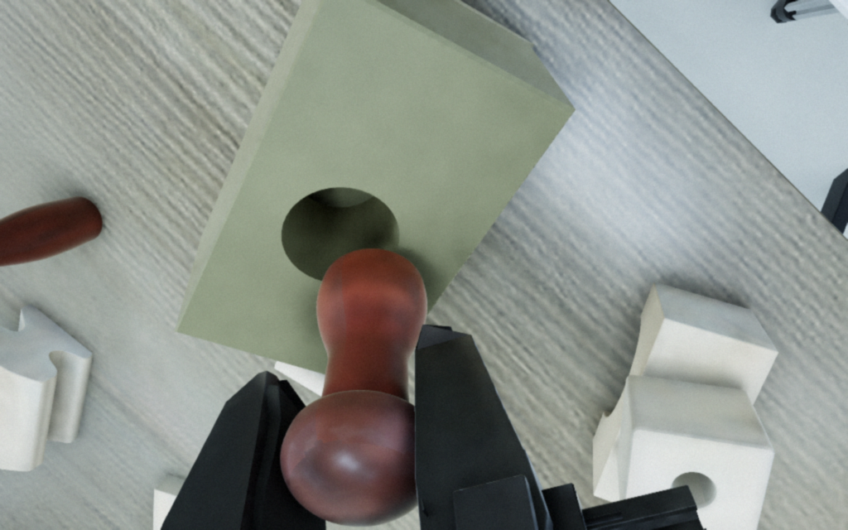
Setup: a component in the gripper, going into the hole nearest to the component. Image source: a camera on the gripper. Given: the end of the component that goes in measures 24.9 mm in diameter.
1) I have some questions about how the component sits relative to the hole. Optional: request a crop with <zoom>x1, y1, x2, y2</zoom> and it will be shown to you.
<zoom>70, 80, 520, 530</zoom>
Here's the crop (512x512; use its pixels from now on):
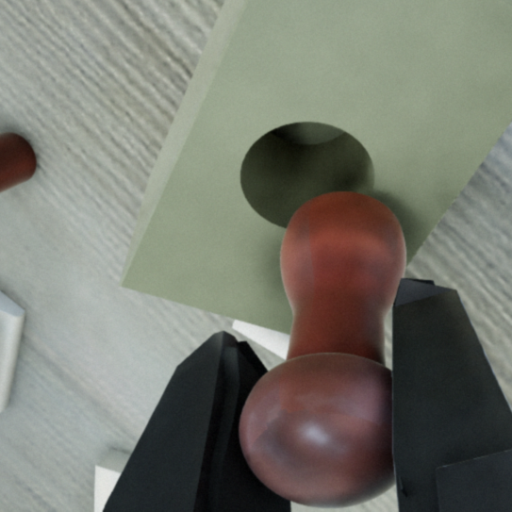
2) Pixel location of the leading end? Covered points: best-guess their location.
(345, 236)
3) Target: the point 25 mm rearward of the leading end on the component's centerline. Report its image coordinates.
(338, 325)
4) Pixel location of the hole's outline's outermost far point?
(311, 231)
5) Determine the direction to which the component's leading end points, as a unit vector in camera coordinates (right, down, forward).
[-0.02, -0.61, 0.79]
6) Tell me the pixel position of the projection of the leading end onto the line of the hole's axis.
(308, 186)
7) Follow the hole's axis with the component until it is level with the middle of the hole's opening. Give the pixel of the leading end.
(344, 229)
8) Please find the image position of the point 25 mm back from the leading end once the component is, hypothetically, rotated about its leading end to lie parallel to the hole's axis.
(352, 324)
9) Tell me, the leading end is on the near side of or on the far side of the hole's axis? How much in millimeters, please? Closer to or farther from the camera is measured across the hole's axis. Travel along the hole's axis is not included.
Far side, 13.0 mm
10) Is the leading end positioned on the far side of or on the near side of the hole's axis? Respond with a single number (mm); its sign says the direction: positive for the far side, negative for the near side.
13.0
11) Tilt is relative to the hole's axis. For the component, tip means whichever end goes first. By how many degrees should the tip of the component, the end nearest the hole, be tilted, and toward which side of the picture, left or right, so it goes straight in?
5° to the left
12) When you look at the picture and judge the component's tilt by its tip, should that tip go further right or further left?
The tip should go further left.
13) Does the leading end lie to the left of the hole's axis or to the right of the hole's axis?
Right
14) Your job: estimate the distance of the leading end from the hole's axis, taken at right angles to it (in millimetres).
14.7 mm
